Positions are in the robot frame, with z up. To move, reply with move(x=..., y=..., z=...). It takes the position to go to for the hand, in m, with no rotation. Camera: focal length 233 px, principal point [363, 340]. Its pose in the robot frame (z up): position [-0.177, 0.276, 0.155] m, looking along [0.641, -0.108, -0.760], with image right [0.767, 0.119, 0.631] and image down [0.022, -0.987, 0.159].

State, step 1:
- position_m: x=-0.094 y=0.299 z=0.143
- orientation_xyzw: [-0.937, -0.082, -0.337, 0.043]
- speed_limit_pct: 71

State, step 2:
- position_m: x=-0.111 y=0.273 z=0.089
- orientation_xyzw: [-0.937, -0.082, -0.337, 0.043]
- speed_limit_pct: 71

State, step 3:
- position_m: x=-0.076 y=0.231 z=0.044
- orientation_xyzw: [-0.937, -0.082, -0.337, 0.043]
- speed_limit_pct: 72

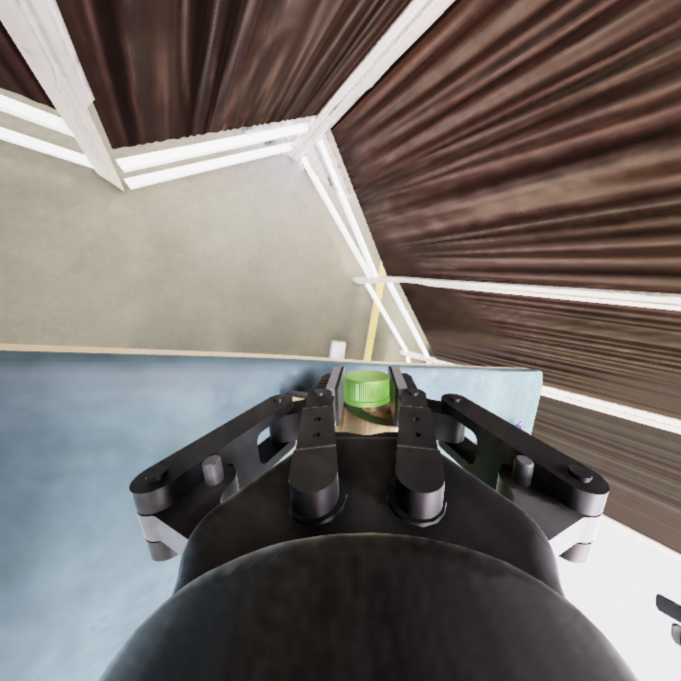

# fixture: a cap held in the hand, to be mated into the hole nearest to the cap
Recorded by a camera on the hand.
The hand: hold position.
move(x=-0.076, y=0.231, z=0.044)
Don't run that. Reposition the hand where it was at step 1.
move(x=-0.094, y=0.299, z=0.143)
